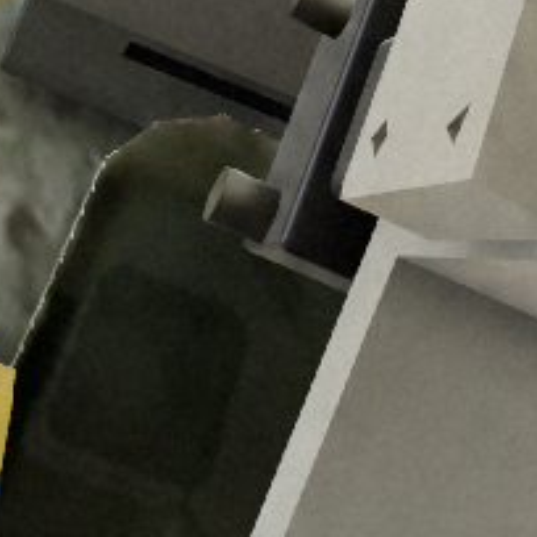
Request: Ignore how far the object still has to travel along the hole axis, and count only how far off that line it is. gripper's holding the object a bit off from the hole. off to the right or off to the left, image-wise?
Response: to the right
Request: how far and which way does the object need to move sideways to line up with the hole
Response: 5.4 mm left
